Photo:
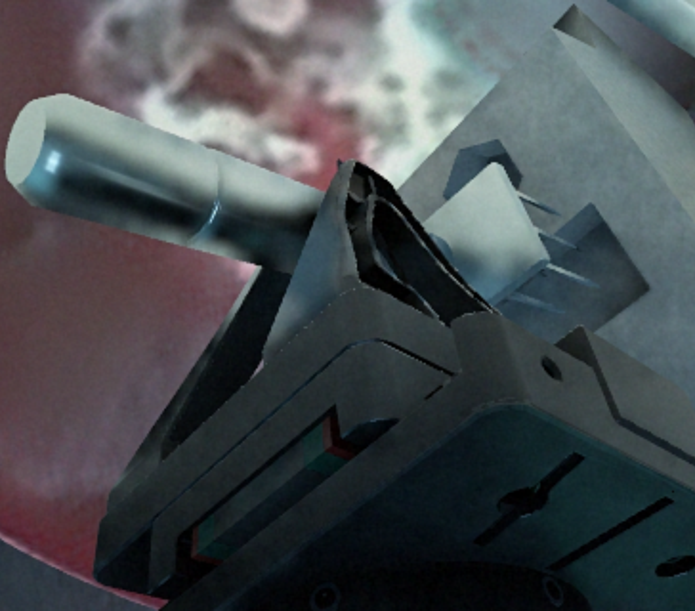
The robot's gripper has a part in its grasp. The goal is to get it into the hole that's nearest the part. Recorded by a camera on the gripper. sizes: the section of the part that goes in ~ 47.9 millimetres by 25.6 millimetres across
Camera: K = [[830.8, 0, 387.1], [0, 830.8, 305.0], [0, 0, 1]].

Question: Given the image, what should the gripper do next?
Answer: Tilt the part's tail end 10° toward the bottom of the picture, pivoting on its leading end. Then guide it straight in.
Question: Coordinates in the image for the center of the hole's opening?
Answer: [551, 300]
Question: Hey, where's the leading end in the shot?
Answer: [514, 299]
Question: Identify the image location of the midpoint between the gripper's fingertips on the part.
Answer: [332, 214]
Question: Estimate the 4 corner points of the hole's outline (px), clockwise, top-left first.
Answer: [467, 309], [591, 201], [651, 289], [514, 392]
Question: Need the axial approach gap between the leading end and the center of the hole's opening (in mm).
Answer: 19 mm
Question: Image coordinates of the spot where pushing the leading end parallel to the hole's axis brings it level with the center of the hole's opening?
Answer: [551, 300]
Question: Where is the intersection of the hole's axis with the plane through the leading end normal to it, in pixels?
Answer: [515, 299]
